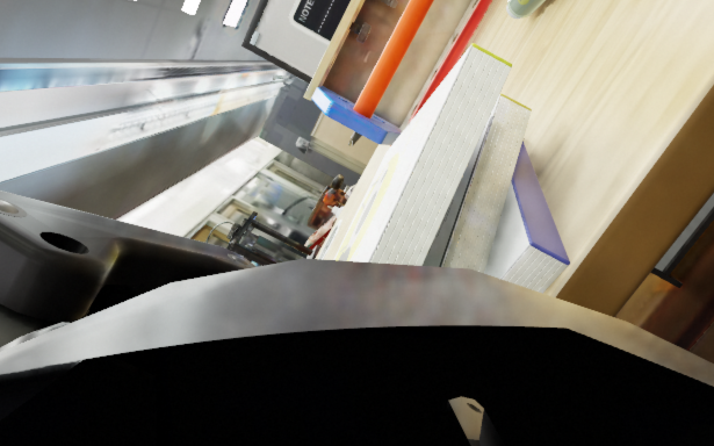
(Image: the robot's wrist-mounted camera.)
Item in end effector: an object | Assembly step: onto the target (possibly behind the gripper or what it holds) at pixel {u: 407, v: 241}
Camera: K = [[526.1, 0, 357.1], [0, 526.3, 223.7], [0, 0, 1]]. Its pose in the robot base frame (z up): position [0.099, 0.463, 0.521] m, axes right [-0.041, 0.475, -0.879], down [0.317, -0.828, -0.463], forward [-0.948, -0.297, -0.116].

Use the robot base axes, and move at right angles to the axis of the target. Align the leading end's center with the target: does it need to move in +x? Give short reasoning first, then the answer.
Move down in the image ≈ 1.9 mm, along [0.28, -0.96, 0.00]
Move away from the camera ≈ 26.9 mm, along [-0.96, -0.28, 0.00]
x: 1.9 × 0.28 + 26.9 × -0.96 = -25.3 mm
So: no
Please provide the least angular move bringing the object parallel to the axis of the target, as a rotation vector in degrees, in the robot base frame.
[-1, 1, 0]
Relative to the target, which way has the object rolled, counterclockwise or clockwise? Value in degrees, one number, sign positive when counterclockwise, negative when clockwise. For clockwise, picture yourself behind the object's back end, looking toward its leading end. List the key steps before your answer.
Across its leading end, its midline runs from (349, 351) to (452, 128)
Matched to the target, that would run from (357, 349) to (440, 141)
So it's rolled about 14° clockwise
So: -14
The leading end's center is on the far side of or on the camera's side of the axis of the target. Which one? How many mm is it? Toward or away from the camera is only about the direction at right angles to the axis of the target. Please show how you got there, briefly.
Leading end at (403, 233), target at (407, 241)
Gap along the axis ≈ 8.3 mm
Pushed straight on, it lands at (424, 244)
Its miss has a component of 16.3 px towards the camera
Scale that way ≈ 0.61 px/mm
Offset = 16.3 / 0.61 = 26.7 mm
So: 26.7 mm to the camera's side
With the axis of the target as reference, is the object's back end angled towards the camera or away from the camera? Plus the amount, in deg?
1° away
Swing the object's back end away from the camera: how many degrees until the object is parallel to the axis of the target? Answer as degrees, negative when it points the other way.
-1
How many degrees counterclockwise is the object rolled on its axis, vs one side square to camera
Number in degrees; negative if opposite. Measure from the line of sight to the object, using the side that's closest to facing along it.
+15
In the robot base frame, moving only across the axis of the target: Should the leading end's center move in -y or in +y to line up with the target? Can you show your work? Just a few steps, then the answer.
Move down in the image ≈ 1.9 mm, along [0.28, -0.96, 0.00]
Move away from the camera ≈ 26.9 mm, along [-0.96, -0.28, 0.00]
y: 1.9 × -0.96 + 26.9 × -0.28 = -9.4 mm
So: -y
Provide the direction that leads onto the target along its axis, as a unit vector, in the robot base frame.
[0.00, 0.00, -1.00]
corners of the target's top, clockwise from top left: (501, 90), (425, 313), (330, 363), (397, 202)
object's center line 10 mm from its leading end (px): (378, 220)
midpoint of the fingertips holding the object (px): (344, 326)
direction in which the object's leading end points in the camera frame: [0.89, 0.46, 0.09]
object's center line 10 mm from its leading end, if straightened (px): (378, 220)
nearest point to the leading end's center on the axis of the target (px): (389, 231)
